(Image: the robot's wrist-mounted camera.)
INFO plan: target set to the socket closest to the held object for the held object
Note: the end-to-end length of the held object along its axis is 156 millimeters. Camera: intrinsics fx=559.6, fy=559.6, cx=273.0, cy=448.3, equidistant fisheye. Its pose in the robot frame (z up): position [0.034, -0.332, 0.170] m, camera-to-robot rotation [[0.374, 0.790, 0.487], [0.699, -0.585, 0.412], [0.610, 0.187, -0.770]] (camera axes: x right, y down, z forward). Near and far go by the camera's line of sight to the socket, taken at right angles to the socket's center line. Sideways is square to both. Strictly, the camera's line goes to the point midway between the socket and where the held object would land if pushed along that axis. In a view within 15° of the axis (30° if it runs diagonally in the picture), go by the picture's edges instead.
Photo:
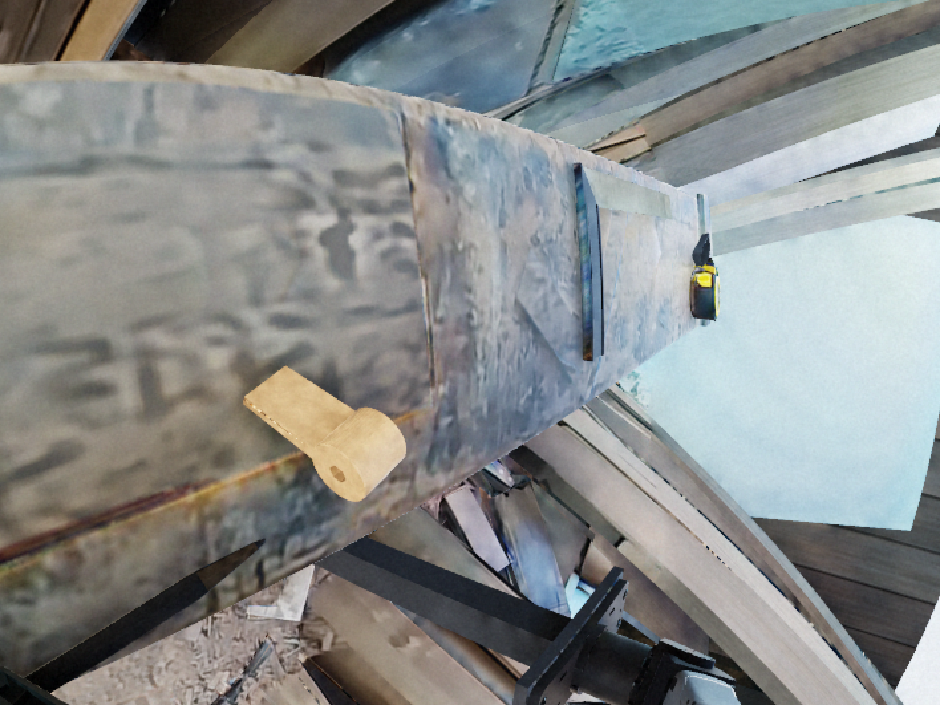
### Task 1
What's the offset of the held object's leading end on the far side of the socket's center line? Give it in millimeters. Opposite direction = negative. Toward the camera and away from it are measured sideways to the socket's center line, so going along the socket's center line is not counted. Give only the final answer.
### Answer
0

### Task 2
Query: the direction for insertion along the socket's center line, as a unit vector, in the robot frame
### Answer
[0.00, 1.00, 0.00]

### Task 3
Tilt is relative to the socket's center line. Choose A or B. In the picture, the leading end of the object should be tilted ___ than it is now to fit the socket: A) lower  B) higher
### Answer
B

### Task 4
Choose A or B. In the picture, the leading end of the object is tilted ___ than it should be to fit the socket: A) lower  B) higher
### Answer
A

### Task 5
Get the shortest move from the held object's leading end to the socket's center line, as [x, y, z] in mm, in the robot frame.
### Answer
[0.5, 0.0, 0.0]

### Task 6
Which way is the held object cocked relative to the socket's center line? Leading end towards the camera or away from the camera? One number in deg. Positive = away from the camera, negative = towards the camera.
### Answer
-6

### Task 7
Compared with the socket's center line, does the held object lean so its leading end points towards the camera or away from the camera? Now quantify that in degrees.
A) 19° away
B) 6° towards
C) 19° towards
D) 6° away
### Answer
B
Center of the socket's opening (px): (337, 474)
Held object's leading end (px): (265, 539)
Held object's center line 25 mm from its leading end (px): (185, 591)
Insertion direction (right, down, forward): [0.70, -0.58, 0.41]
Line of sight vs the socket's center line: 62°
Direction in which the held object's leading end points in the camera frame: [0.81, -0.51, 0.29]
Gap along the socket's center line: 29 mm
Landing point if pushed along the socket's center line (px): (337, 472)
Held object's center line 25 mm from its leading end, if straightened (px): (194, 602)
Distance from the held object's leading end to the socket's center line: 0 mm
